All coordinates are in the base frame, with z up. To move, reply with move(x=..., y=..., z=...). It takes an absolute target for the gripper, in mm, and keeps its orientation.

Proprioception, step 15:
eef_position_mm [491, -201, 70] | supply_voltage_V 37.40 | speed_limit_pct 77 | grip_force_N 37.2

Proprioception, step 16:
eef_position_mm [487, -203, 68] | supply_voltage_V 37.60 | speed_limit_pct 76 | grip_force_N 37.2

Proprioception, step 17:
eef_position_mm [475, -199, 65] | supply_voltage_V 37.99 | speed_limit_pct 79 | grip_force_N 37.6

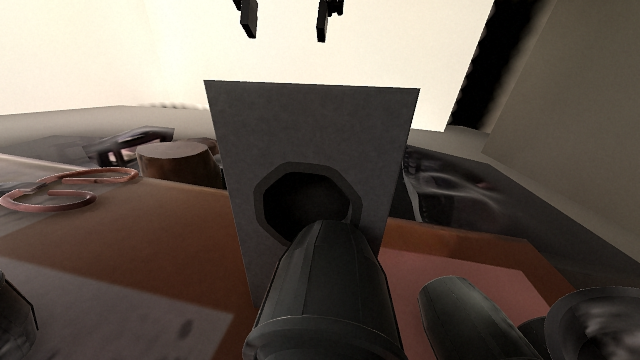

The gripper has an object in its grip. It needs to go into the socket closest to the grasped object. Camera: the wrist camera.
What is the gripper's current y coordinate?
-199 mm
